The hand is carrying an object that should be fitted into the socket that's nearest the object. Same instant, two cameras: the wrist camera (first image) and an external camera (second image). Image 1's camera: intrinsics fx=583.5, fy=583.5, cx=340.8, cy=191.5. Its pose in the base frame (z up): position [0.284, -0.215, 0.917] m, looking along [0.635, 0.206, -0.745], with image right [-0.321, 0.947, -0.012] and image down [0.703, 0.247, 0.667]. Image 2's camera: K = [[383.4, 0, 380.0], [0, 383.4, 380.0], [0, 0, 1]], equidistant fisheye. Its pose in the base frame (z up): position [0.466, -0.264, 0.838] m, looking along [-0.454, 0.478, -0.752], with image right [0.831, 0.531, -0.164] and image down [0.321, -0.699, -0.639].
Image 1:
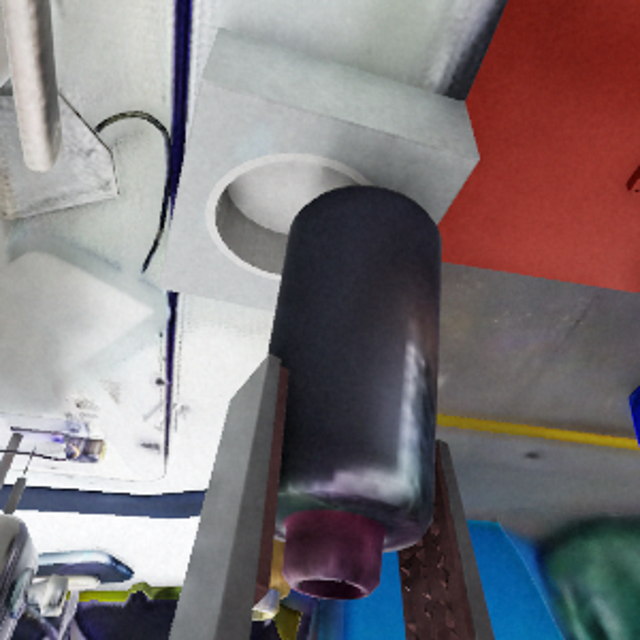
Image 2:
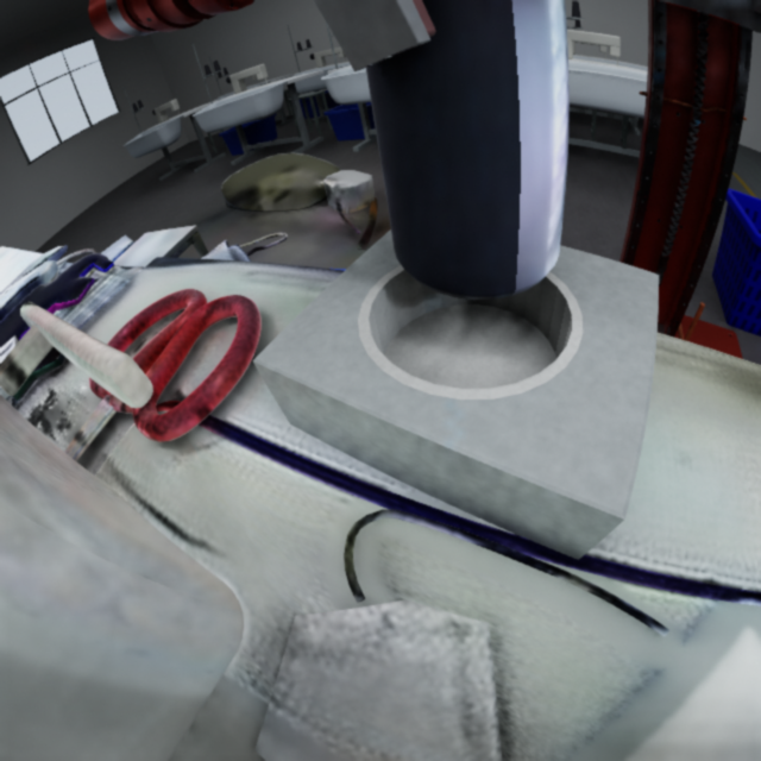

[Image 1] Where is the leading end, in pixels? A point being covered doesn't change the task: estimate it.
[365, 237]
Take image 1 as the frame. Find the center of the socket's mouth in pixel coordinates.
[297, 224]
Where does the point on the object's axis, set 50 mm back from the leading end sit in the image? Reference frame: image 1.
[353, 360]
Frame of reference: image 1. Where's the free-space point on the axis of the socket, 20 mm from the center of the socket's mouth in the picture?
[293, 266]
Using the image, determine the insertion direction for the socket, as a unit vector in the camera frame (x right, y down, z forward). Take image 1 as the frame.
[0.01, -0.67, 0.74]
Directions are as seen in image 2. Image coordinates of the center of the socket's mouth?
[470, 307]
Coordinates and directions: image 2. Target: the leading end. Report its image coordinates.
[476, 248]
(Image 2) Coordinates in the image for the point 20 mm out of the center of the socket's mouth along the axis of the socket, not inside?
[469, 248]
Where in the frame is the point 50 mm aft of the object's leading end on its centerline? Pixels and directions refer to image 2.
[469, 99]
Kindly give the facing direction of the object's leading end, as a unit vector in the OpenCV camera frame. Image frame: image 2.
[0.18, 0.57, 0.80]
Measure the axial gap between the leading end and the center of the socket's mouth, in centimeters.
0.53 cm
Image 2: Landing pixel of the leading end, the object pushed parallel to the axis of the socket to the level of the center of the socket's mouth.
[477, 261]
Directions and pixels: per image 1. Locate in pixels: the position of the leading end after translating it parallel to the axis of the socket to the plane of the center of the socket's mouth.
[365, 226]
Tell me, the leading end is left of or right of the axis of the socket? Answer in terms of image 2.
right
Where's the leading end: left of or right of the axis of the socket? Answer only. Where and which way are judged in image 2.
right
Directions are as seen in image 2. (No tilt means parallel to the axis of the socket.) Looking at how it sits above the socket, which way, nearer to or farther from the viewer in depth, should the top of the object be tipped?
Away from the viewer
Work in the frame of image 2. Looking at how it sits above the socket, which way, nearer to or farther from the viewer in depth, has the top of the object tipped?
Toward the viewer
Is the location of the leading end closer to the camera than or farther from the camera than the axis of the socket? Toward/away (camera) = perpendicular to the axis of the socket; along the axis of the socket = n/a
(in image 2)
farther
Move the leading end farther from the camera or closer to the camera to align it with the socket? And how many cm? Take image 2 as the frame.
closer, 2.46 cm
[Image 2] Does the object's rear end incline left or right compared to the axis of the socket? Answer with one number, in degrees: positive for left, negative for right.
0
